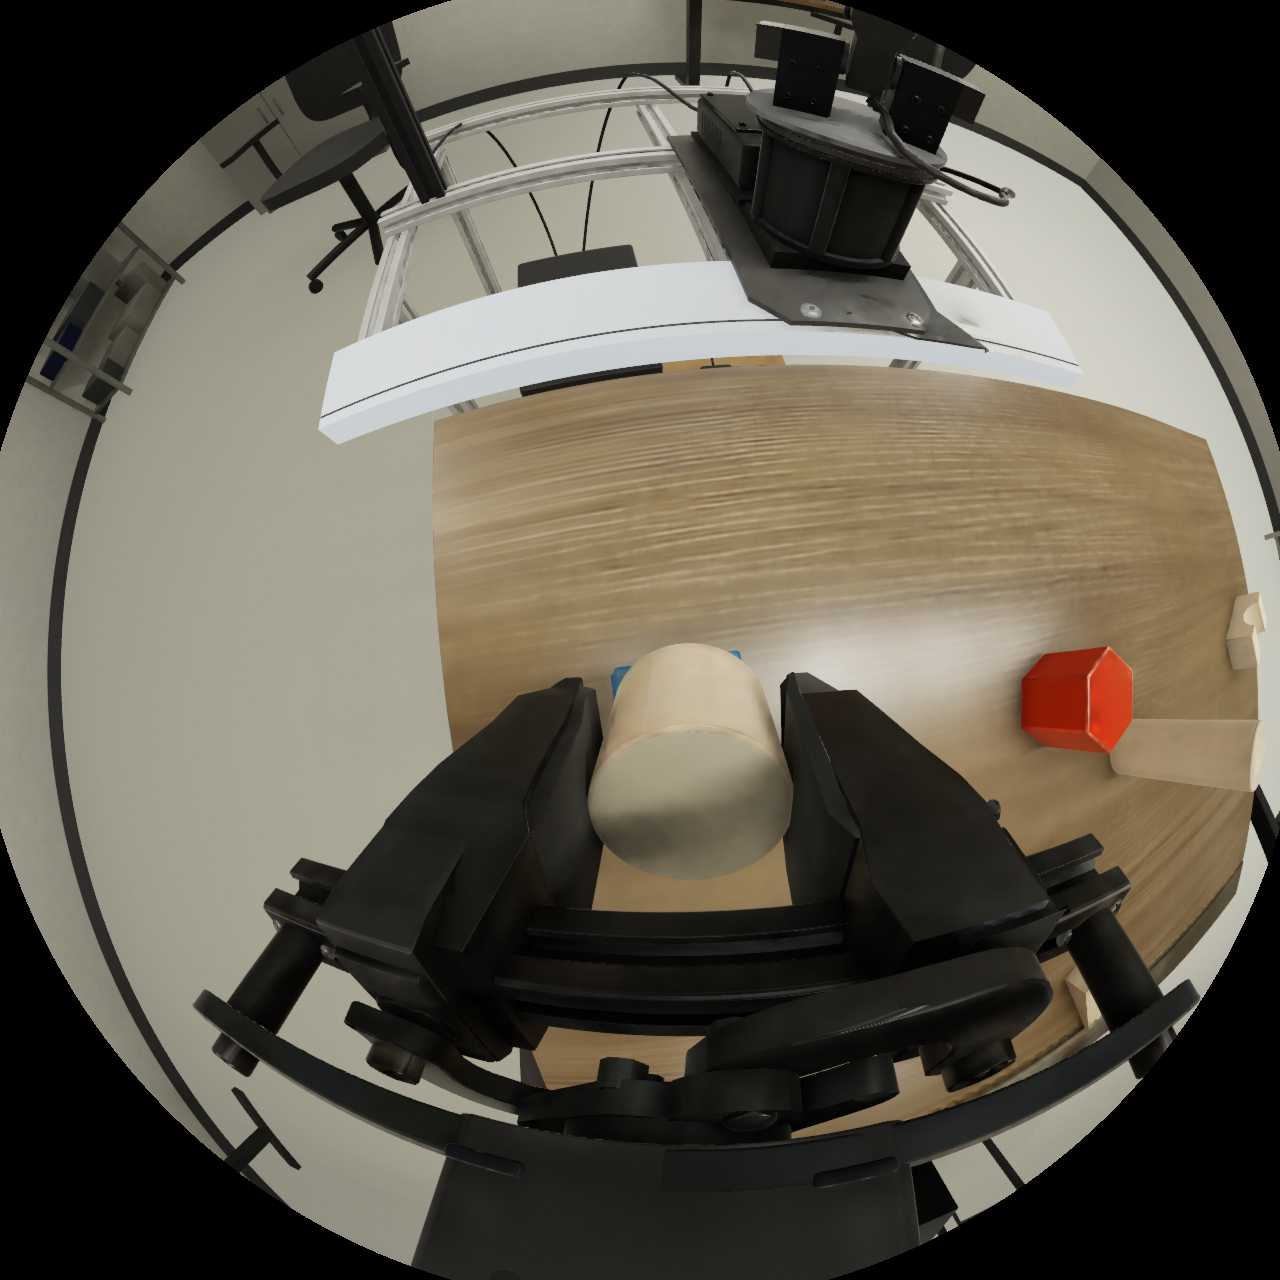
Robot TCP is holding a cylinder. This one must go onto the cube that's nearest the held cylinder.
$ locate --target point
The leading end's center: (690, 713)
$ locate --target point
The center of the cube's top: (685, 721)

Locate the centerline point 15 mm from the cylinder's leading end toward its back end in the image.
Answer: (690, 758)

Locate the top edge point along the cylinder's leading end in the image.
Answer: (690, 641)

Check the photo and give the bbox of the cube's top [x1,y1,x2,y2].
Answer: [611, 649, 756, 791]

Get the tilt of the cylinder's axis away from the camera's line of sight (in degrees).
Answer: 30

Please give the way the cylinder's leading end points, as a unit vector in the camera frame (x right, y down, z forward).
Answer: [0.10, -0.35, 0.93]

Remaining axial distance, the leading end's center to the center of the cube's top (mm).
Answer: Unclear from nearly end-on: probably 7 to 18 mm. A look from the side would help.

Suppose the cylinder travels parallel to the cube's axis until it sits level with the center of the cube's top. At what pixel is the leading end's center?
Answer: (686, 709)

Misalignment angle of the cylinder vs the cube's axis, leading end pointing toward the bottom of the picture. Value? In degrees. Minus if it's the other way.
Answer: -26

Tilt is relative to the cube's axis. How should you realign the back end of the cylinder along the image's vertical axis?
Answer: Tilt it up

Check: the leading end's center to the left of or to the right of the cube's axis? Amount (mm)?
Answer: 0.4 mm right

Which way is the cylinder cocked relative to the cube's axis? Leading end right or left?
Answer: Right

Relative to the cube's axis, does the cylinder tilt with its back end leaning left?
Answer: Yes

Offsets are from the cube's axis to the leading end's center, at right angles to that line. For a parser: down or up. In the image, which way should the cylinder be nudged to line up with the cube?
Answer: down

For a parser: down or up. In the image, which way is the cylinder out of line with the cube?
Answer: up
